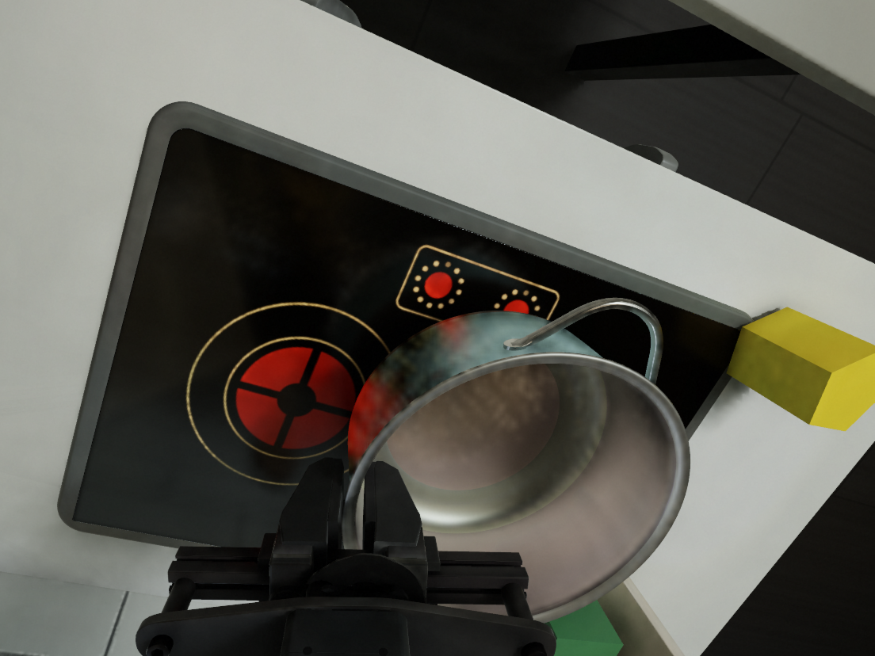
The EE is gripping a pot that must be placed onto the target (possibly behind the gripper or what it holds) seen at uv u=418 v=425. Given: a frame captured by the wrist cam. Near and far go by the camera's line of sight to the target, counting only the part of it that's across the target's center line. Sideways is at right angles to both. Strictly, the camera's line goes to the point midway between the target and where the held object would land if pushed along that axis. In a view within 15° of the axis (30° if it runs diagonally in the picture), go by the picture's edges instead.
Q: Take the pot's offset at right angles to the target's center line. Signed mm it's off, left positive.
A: -23.3 mm
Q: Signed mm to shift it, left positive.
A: 23.3 mm
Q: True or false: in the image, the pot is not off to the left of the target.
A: True
